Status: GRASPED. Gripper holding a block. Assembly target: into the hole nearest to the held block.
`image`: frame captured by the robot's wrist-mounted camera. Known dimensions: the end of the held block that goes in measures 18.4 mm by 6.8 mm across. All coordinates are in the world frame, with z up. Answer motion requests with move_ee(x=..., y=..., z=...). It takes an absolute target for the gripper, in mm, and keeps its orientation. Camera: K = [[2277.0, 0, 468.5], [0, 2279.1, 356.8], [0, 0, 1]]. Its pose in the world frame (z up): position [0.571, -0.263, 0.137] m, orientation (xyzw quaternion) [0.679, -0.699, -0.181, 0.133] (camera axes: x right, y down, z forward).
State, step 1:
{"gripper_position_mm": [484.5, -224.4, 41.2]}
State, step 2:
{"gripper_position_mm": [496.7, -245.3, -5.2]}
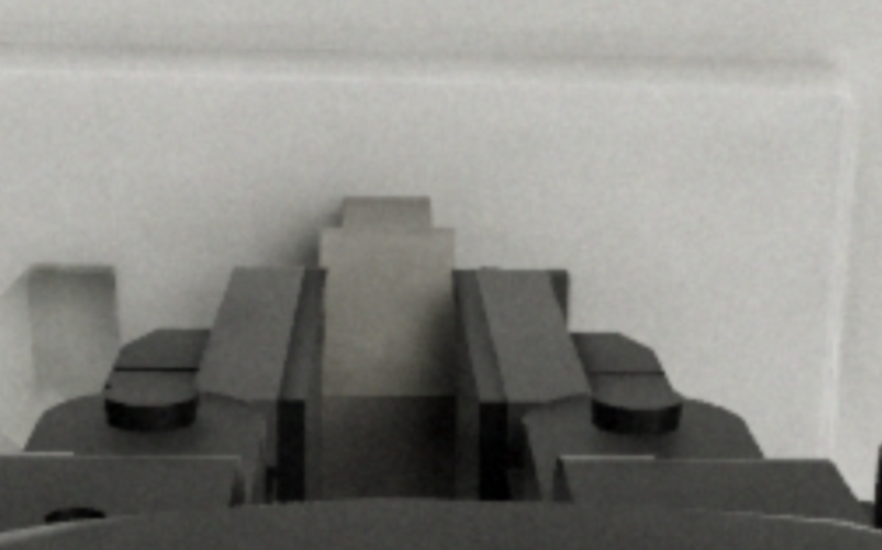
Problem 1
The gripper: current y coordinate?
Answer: -245.3 mm
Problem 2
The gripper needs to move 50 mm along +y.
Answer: move_ee(x=496.7, y=-195.3, z=-5.2)
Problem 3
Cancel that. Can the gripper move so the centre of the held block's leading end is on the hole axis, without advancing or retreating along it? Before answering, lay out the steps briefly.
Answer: Now at [496.7, -245.3, -5.2]
Move by [-7.2, -10.2, 0.0]
x: 496.7 - 7.2 = 489.5
y: -245.3 - 10.2 = -255.5
z: -5.2 + 0.0 = -5.2
Answer: move_ee(x=489.5, y=-255.5, z=-5.2)
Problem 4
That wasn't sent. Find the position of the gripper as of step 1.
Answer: [484.5, -224.4, 41.2]
